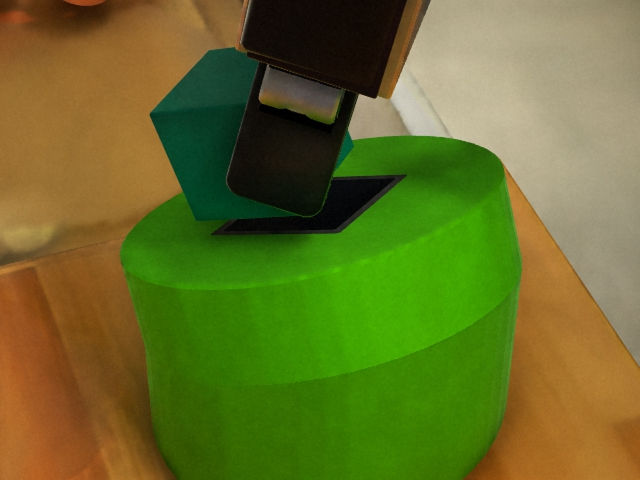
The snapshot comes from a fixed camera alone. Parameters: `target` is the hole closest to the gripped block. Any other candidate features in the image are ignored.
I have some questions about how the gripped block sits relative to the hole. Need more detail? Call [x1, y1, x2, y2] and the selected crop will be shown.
[80, 0, 440, 360]
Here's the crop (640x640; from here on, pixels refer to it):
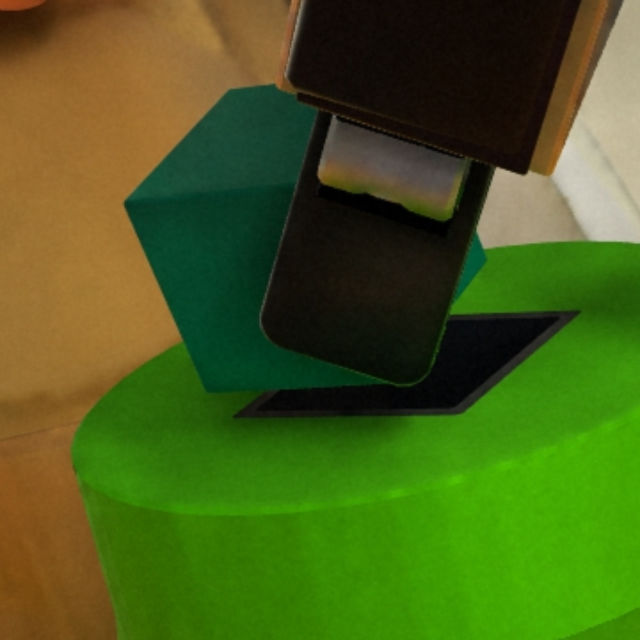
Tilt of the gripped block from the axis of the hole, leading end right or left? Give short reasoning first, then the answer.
Leading end at (348, 327)
20 mm back along its center line: (294, 195)
If it were straight, that would be at (312, 182)
The difference has a component of 20.9 px left
At about 7.89 px/mm, that's 20.9 / 7.89 = 2.6 mm
Its rear end leans asin(2.6 / 20) = 7° that way, so its leading end points right
Final answer: Right
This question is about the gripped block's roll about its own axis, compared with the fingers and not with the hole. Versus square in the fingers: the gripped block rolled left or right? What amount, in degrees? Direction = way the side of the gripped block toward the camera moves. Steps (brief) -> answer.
Across its leading end, its midline runs from (256, 334) to (443, 321)
Square in the fingers, that would run from (245, 352) to (453, 302)
So it's rolled about 18° left
Final answer: 18° left
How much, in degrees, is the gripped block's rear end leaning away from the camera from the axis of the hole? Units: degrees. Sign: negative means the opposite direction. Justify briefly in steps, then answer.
If it were straight, the gripped block would be seen about 72° from end-on
It's seen about 65° from end-on
Its rear end leans 72 - 65 = 7° towards the camera, so its leading end points away from the camera
Final answer: -7
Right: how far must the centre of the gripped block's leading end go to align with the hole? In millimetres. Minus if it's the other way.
6.5
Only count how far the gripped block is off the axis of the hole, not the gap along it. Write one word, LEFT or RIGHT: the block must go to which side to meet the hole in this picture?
RIGHT
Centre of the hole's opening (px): (408, 363)
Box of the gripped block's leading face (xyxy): [204, 260, 490, 396]
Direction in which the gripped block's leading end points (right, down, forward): [0.33, 0.82, 0.46]
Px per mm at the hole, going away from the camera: 2.4
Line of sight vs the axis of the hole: 71°
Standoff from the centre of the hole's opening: 7.1 mm
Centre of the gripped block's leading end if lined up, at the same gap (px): (396, 313)
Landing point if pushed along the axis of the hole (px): (360, 378)
